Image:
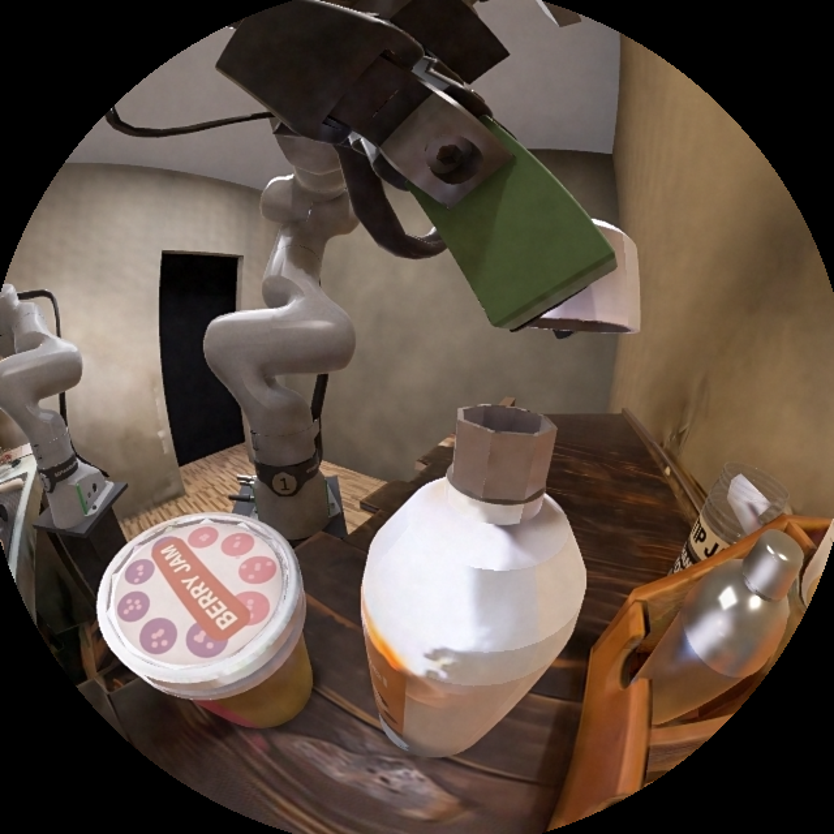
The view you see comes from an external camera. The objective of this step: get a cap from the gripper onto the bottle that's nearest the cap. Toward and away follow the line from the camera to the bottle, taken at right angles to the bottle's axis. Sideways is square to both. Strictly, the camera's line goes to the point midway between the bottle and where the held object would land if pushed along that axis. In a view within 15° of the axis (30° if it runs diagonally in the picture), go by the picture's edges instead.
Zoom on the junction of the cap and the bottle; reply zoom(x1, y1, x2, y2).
zoom(390, 170, 740, 520)
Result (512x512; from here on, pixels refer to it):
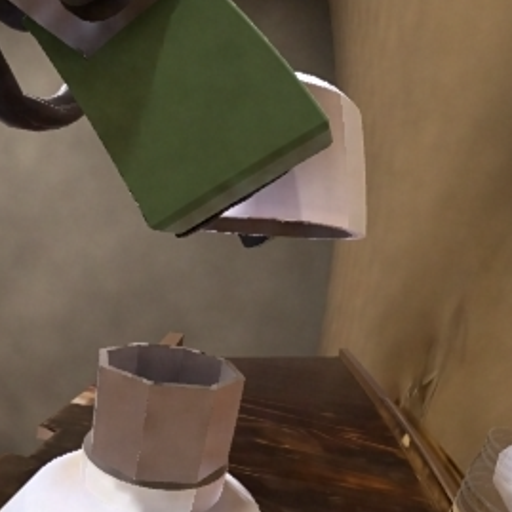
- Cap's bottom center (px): [262, 229]
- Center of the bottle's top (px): [170, 362]
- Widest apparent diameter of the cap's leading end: 208 px
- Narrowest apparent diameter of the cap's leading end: 19 px
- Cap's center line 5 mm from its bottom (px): [262, 197]
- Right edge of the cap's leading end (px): [360, 239]
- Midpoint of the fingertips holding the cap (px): [280, 209]
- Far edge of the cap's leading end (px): [254, 235]
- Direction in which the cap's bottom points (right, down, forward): [0.00, 0.97, 0.23]
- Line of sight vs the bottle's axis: 74 degrees
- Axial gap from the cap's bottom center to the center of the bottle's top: 25 mm
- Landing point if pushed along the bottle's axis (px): [240, 384]
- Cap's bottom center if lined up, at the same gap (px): [184, 221]

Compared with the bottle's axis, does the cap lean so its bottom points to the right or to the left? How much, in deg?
4 degrees right

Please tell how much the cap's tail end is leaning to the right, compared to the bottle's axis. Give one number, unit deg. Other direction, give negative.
-4

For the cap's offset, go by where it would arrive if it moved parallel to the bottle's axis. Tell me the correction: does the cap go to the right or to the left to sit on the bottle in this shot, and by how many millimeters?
To the left, 13 millimeters

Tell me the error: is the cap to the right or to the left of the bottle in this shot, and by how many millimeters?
To the right, 13 millimeters

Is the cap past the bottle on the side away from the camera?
No

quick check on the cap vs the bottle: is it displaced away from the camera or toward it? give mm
toward the camera, 6 mm

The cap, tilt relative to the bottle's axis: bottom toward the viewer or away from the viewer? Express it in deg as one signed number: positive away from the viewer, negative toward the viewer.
-2

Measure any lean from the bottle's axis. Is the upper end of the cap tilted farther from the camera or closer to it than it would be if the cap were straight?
farther
